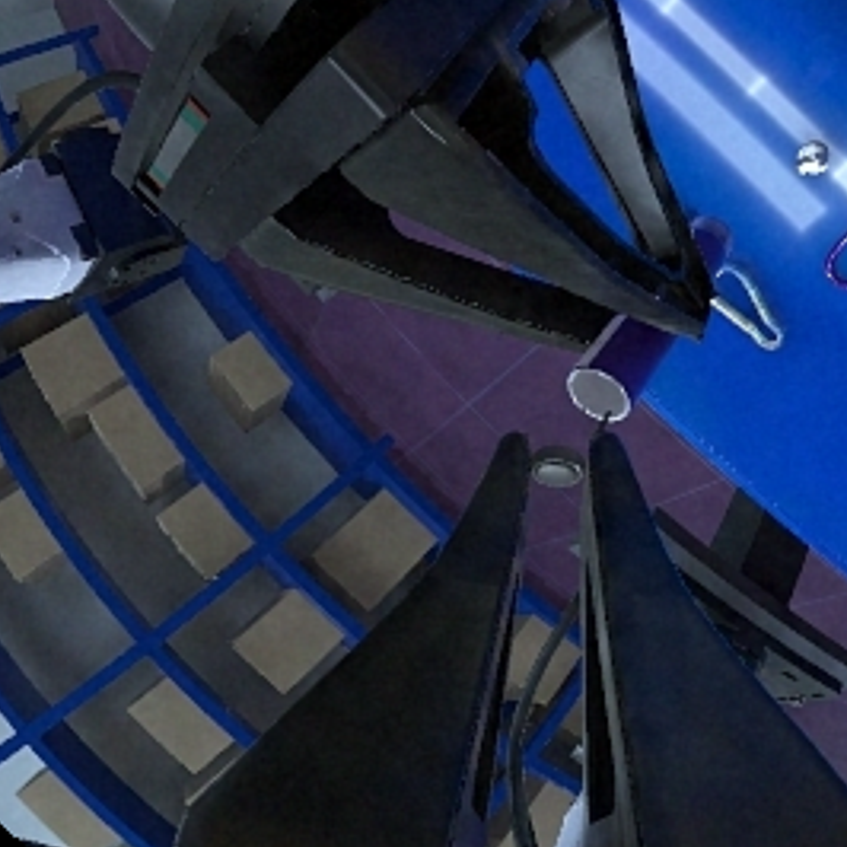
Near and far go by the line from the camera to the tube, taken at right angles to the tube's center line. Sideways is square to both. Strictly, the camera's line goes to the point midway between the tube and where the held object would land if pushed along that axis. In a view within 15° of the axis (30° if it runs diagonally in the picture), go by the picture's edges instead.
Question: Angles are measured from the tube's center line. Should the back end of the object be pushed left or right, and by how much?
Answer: Left, 26°

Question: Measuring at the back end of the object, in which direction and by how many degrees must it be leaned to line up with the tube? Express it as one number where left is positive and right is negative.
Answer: +26°

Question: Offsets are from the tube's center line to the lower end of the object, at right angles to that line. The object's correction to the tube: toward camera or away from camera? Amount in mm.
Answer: Toward camera, 4 mm.

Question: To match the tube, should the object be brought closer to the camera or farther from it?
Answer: Closer
